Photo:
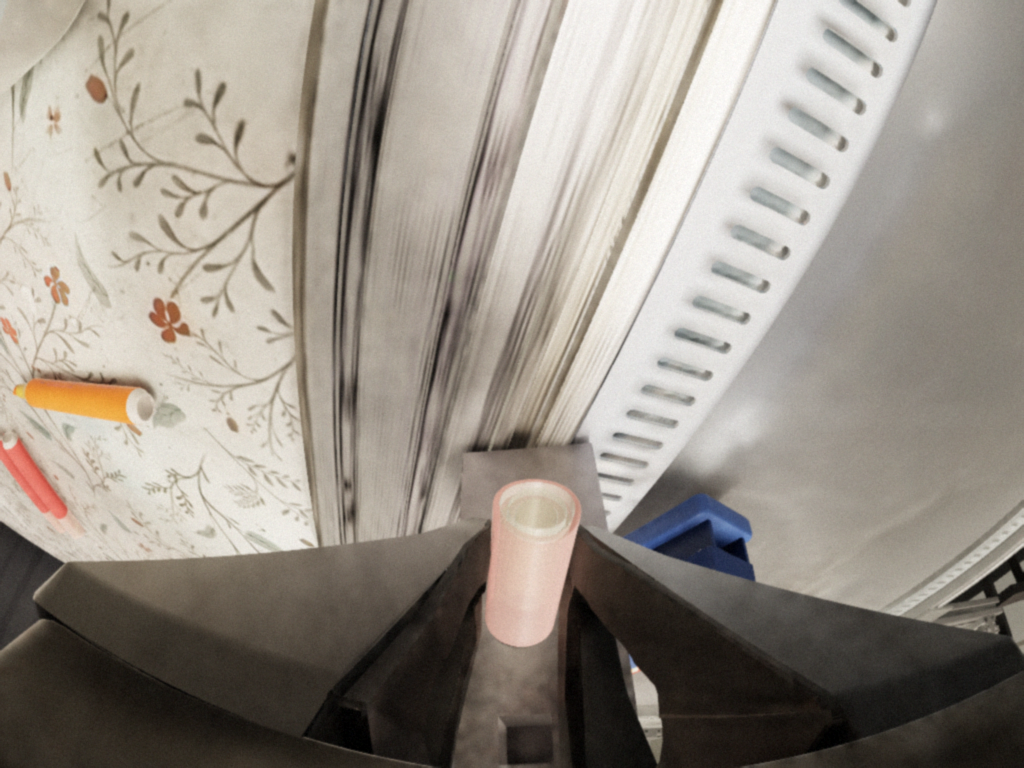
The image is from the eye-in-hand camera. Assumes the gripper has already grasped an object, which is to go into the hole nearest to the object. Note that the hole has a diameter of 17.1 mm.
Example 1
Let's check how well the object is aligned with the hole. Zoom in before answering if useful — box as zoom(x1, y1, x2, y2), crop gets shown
zoom(390, 450, 670, 730)
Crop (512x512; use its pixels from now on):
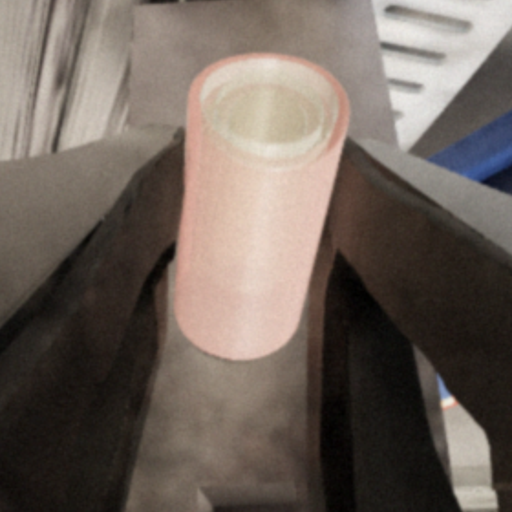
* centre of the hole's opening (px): [237, 302]
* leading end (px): [237, 306]
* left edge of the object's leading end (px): [174, 311]
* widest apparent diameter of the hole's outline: 125 px
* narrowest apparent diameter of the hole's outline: 111 px
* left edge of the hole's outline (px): [176, 313]
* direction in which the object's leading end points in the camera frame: [-0.07, 0.86, 0.50]
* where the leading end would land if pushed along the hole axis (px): [245, 345]

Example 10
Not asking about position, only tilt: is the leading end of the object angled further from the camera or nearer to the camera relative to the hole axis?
nearer

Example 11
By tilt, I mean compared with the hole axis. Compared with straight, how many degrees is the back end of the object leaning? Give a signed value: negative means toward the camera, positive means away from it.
+9°

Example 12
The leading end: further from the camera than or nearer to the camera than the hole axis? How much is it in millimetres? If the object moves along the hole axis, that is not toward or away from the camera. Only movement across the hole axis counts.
nearer, 6.5 mm

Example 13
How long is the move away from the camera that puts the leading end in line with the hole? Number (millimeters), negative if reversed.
6.5
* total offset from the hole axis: 6.5 mm
